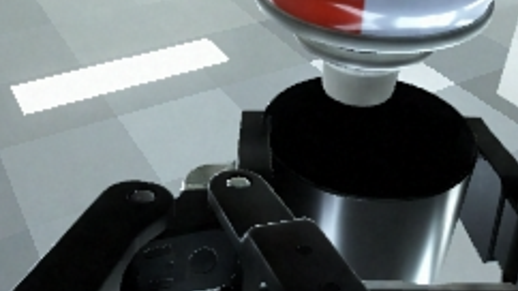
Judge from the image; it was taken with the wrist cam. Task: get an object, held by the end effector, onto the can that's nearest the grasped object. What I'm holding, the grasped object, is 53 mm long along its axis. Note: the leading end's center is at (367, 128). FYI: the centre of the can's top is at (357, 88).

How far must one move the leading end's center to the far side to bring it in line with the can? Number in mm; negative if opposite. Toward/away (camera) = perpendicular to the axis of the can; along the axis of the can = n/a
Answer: 0.3

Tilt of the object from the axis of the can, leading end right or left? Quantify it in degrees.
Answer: 0°

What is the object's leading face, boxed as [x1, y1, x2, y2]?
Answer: [260, 73, 478, 201]

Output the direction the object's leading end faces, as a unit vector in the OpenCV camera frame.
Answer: [0.02, -0.81, -0.59]

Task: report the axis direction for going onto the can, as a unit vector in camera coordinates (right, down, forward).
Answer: [0.02, -0.81, -0.59]

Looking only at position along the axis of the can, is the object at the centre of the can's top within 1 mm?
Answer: no

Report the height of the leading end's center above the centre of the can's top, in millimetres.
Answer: 10.8

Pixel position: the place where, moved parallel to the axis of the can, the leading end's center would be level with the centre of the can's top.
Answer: (373, 91)

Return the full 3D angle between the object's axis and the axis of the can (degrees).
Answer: 0
